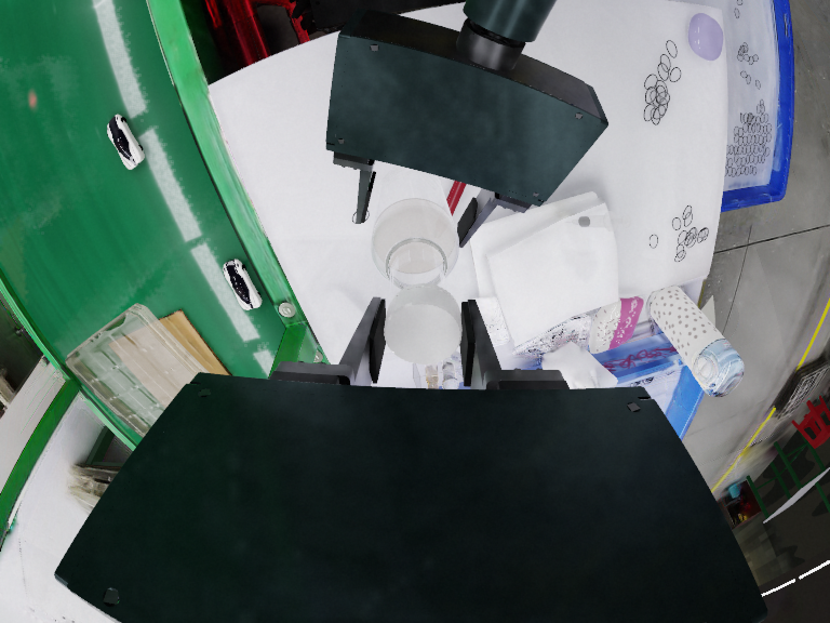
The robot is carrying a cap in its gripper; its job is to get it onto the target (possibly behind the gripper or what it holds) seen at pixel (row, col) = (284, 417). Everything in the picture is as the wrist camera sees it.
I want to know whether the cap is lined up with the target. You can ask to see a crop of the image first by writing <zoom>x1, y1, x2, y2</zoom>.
<zoom>350, 220, 480, 350</zoom>
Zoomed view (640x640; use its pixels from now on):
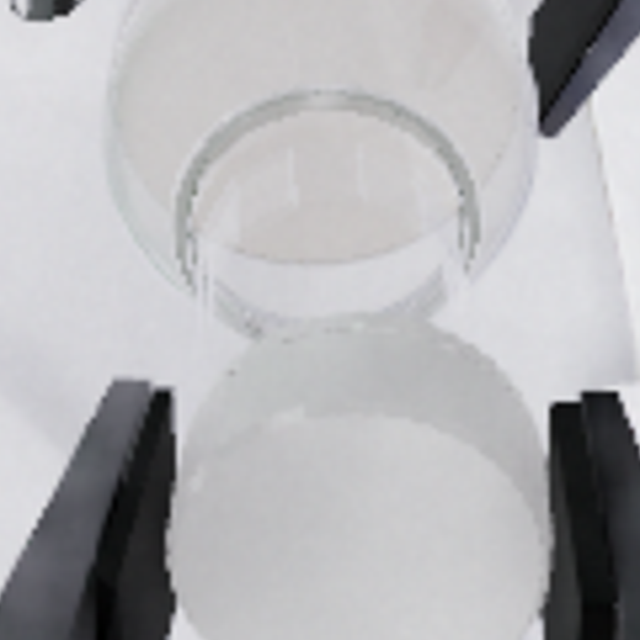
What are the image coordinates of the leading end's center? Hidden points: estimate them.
[363, 467]
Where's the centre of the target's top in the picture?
[333, 315]
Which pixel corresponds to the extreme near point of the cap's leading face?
[352, 310]
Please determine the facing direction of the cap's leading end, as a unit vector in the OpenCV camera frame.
[0.05, -0.54, 0.84]
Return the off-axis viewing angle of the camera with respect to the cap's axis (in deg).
33
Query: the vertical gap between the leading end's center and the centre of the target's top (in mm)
30.9
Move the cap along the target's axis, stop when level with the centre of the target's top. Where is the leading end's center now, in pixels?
[350, 315]
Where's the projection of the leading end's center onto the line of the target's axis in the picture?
[344, 468]
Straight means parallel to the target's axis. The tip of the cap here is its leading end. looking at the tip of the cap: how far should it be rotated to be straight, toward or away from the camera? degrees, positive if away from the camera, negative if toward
-4°
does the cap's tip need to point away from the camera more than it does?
no
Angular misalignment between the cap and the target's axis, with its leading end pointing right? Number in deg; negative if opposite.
4
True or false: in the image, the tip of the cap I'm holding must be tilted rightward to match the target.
False
